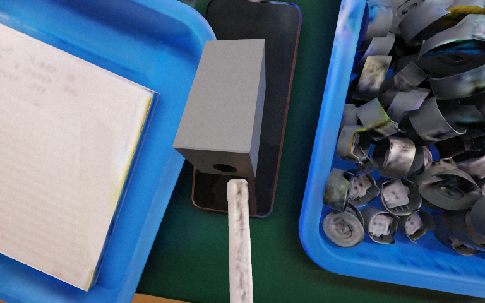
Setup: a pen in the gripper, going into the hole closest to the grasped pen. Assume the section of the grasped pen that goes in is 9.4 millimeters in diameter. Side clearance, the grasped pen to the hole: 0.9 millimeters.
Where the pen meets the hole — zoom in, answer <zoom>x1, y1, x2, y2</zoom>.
<zoom>160, 140, 280, 260</zoom>
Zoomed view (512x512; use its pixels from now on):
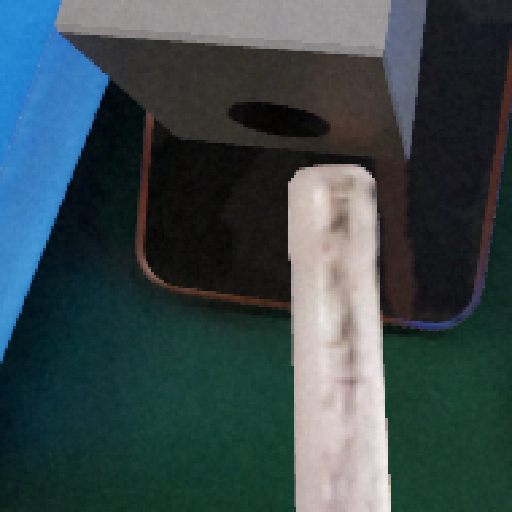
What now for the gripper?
Tilt the pen's tail end 11° left and 6° toward the camera, pivoting on its leading end. Shift the pen 6.2 mm left and 1.0 mm toward the camera. Then guide it straight in.
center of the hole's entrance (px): [279, 121]
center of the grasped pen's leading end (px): [331, 169]
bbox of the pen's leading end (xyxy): [288, 163, 373, 174]
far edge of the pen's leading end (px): [328, 174]
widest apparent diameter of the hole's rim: 105 px
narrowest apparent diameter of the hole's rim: 31 px
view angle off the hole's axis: 73°
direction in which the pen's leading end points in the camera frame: [-0.04, -0.96, 0.27]
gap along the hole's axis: 3.9 mm
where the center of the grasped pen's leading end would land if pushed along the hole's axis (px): [336, 133]
